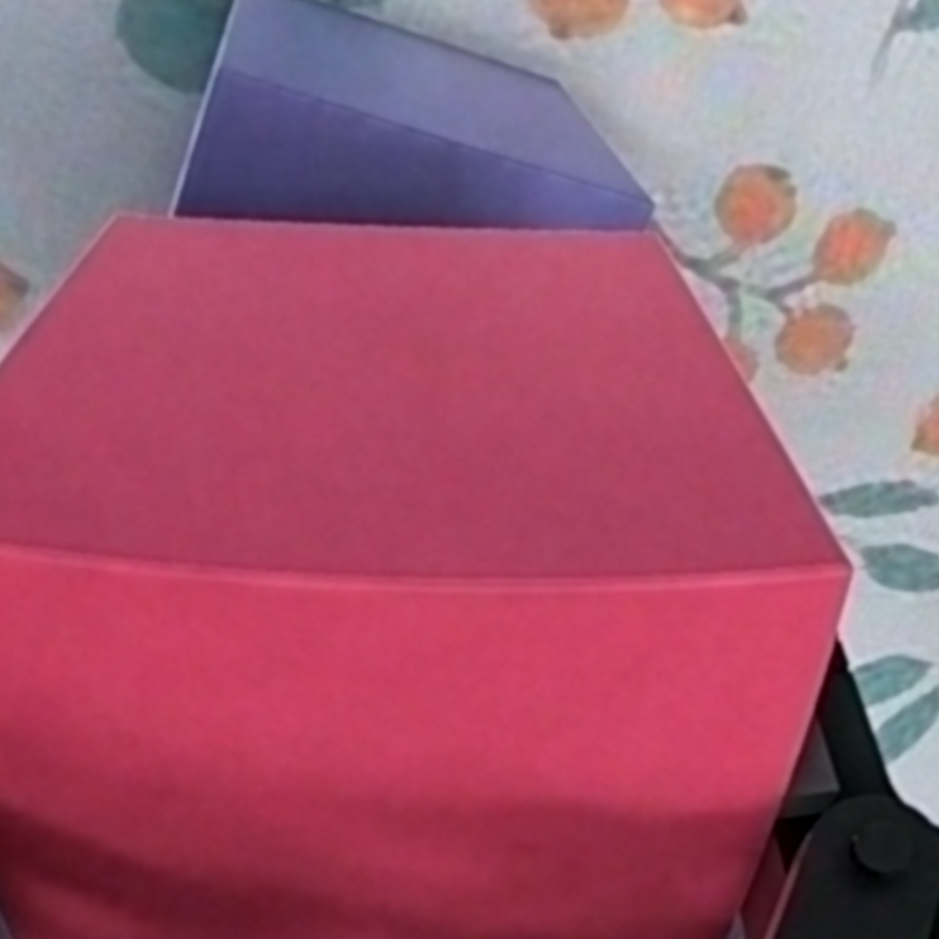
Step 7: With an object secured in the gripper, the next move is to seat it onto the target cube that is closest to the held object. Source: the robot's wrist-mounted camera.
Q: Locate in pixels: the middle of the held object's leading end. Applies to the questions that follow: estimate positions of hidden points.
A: [379, 462]
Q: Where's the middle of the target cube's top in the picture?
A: [371, 340]
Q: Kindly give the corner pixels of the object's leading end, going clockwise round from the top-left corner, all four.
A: [113, 212], [659, 230], [603, 647], [152, 632]
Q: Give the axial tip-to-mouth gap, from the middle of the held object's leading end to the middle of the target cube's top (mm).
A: 27.5
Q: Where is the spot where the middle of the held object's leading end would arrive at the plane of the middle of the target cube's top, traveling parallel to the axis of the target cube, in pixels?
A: [367, 361]
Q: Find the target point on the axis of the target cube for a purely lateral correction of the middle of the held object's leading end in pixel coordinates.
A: [384, 439]
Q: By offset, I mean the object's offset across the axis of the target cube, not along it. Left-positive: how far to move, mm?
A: -1.0 mm
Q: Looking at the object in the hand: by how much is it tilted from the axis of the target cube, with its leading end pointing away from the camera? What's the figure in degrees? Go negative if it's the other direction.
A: 4
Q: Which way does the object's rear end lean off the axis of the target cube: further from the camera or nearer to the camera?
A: nearer
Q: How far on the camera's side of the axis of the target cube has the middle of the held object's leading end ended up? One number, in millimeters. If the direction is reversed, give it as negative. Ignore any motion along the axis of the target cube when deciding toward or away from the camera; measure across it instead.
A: -3.8
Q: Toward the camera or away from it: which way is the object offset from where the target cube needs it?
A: Away
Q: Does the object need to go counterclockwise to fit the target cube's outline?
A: No
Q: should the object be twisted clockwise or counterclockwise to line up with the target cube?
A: clockwise
